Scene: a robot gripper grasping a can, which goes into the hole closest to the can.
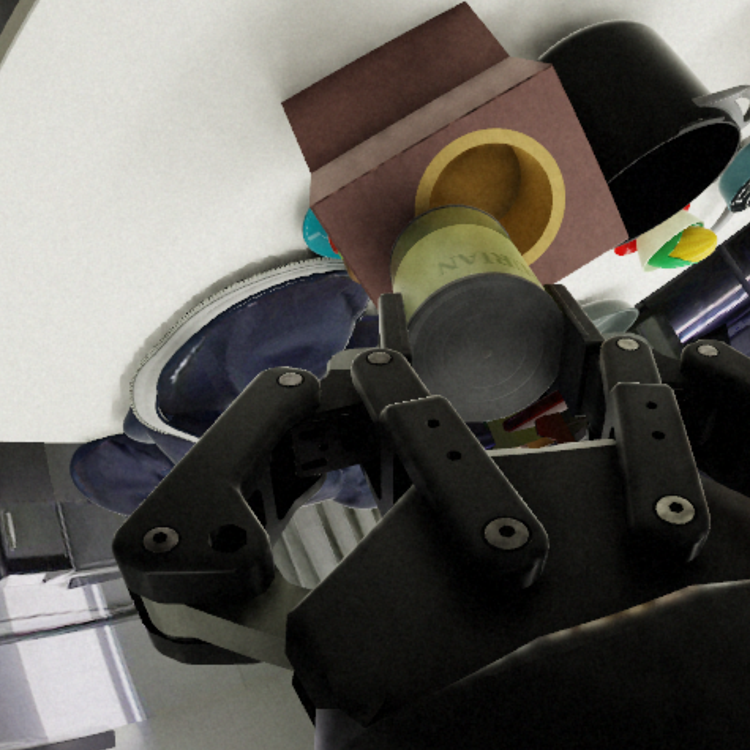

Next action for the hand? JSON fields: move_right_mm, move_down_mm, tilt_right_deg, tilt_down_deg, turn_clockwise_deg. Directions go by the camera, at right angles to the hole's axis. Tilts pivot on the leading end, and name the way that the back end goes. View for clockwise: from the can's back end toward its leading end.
{"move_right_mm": 14.5, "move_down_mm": -19.1, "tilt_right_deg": 3, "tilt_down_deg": 0, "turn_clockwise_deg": 0}
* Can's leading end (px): [452, 264]
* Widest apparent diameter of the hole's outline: 129 px
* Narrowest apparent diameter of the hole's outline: 118 px
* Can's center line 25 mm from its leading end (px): [463, 294]
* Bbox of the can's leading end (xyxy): [388, 203, 513, 320]
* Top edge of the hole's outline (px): [496, 142]
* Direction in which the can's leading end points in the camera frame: [-0.01, -0.33, 0.94]
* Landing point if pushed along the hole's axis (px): [449, 259]
